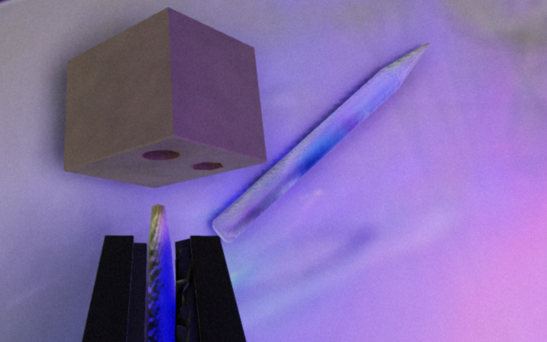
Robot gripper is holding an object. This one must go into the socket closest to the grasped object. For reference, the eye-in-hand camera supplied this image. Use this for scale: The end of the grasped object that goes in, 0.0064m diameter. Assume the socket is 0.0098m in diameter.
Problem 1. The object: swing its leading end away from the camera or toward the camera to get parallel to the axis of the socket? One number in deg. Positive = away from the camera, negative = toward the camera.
2

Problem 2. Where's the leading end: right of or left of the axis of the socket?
left

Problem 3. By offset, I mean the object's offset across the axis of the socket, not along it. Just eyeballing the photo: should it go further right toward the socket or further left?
It should go further right.
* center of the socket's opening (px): [160, 155]
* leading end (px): [158, 204]
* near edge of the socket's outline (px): [160, 150]
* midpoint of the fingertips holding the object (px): [162, 293]
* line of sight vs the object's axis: 82 deg
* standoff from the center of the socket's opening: 13 mm
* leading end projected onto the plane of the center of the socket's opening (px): [156, 154]
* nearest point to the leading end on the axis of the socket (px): [162, 205]
